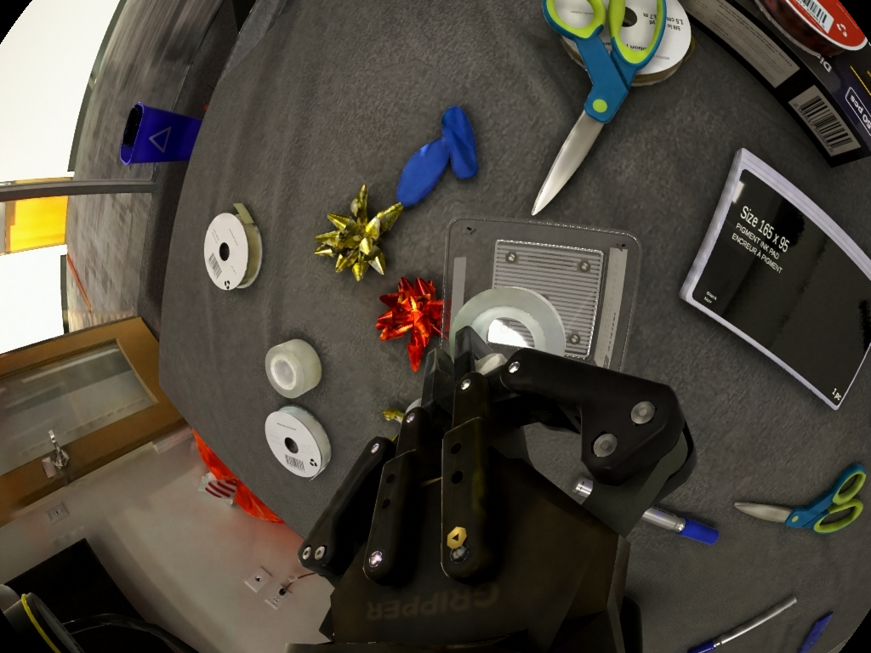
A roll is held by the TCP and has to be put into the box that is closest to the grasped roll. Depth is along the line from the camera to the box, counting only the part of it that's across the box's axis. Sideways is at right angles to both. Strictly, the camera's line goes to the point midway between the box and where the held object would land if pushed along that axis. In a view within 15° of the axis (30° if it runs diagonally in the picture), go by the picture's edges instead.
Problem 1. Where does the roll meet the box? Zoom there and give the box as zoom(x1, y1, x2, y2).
zoom(370, 180, 810, 620)
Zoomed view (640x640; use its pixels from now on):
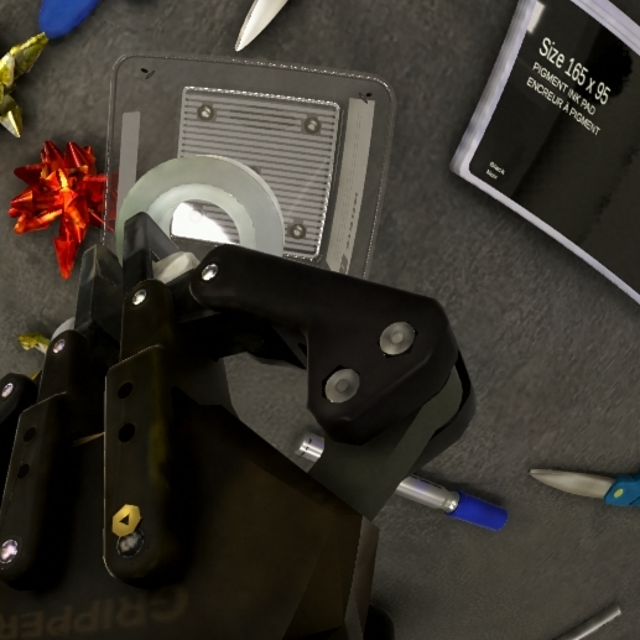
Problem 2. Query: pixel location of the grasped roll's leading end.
(207, 232)
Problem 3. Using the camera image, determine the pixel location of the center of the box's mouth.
(238, 205)
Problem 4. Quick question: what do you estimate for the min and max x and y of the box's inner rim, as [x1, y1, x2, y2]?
[100, 55, 392, 349]
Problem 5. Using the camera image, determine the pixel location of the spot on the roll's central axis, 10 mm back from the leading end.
(202, 237)
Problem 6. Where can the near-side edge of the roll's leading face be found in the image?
(243, 163)
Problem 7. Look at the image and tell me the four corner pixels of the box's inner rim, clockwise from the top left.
(116, 55), (392, 83), (344, 349), (100, 305)
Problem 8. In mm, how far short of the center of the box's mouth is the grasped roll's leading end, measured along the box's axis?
Hard to tell when looking along the axis: about 0 to 16 mm. A side view would settle it.
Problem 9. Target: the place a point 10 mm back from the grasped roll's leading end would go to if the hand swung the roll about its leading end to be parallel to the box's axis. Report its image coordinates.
(202, 240)
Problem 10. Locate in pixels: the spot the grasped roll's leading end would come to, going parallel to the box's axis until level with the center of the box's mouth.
(210, 227)
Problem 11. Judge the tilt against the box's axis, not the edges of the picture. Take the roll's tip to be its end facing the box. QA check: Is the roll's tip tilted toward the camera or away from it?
The tip is tilted 4.7° away from the camera.
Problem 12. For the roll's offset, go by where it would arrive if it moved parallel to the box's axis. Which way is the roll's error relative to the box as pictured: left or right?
Left
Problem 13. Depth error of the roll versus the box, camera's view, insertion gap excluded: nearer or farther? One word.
farther
